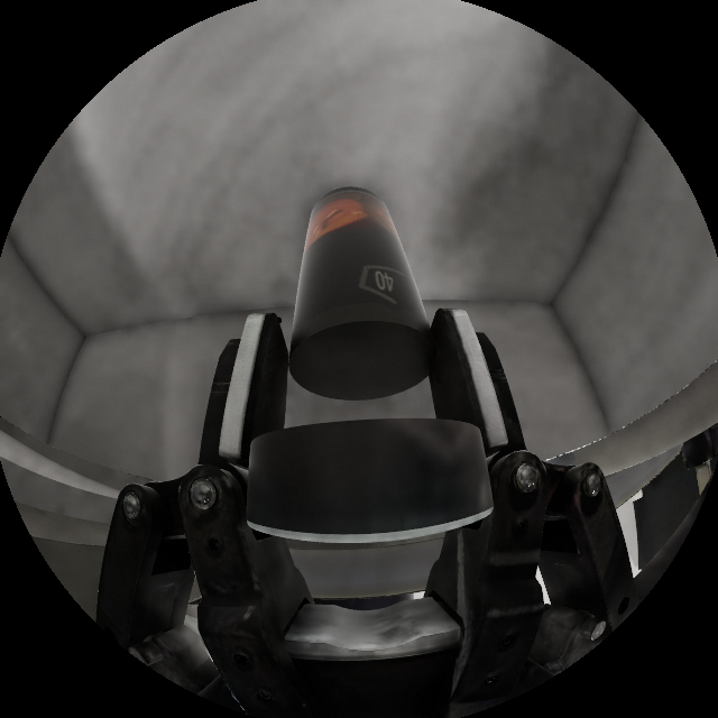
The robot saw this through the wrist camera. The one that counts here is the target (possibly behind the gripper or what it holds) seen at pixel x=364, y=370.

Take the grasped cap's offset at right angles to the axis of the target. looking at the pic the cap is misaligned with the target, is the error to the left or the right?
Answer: to the left

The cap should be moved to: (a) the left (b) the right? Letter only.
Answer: b

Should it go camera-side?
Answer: No.
